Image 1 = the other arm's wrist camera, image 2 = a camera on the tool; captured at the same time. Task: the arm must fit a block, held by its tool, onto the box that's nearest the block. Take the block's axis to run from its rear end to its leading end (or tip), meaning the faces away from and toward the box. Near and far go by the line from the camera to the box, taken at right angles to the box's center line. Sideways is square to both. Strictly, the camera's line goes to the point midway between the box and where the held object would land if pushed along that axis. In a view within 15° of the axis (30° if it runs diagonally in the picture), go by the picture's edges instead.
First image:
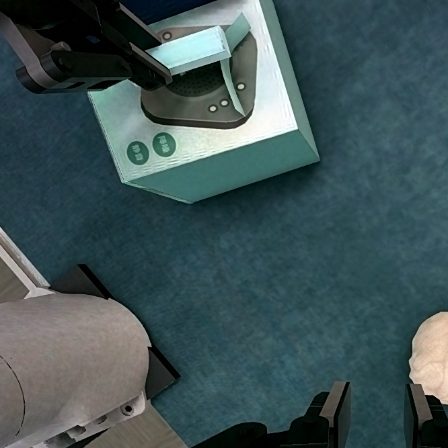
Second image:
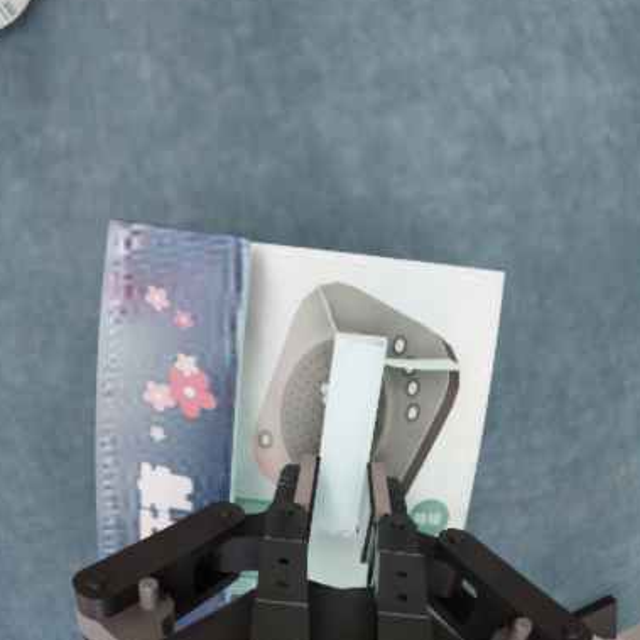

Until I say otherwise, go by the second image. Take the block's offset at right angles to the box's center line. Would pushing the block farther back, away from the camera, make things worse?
No
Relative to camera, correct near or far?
Far
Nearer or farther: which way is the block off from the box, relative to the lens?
Nearer
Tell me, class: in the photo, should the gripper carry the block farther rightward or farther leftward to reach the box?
It should carry it farther rightward.
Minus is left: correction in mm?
3.1 mm
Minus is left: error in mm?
-3.1 mm
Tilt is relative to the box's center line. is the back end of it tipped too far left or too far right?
left
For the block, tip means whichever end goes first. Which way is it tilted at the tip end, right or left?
right
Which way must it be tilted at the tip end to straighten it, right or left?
left
